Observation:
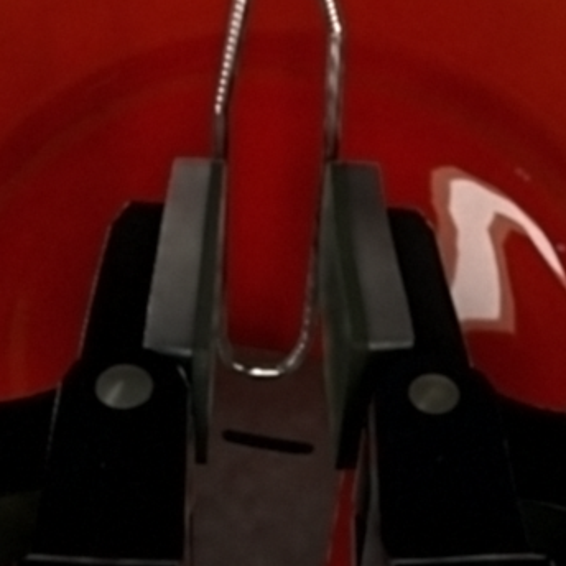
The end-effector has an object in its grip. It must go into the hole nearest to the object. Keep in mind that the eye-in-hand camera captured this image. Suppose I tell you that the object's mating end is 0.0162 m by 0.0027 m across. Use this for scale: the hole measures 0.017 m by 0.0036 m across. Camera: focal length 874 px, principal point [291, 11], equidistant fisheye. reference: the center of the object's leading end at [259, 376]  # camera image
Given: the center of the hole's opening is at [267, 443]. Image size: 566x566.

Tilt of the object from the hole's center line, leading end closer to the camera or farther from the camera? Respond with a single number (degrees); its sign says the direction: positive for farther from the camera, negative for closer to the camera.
-1
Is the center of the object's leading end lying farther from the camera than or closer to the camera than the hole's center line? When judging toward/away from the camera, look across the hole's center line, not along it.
Closer
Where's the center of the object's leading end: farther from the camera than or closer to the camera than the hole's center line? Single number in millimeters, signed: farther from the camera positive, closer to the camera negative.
-8
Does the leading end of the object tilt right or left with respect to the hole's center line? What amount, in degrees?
0 degrees
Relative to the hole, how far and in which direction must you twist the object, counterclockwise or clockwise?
Twist it 10° clockwise.
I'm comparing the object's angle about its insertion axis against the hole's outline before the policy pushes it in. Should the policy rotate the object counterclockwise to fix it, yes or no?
No.
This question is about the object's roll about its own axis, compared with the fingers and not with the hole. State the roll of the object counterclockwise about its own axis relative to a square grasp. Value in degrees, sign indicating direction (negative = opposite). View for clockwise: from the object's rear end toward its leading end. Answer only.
-1
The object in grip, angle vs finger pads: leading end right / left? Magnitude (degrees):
Left, 1 degree
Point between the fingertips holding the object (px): [271, 209]
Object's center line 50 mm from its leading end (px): [282, 78]
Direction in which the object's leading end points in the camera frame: [-0.07, 0.96, 0.26]
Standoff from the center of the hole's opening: 23 mm
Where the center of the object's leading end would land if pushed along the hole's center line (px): [252, 473]
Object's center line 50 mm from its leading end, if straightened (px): [283, 82]
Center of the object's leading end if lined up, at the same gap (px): [276, 345]
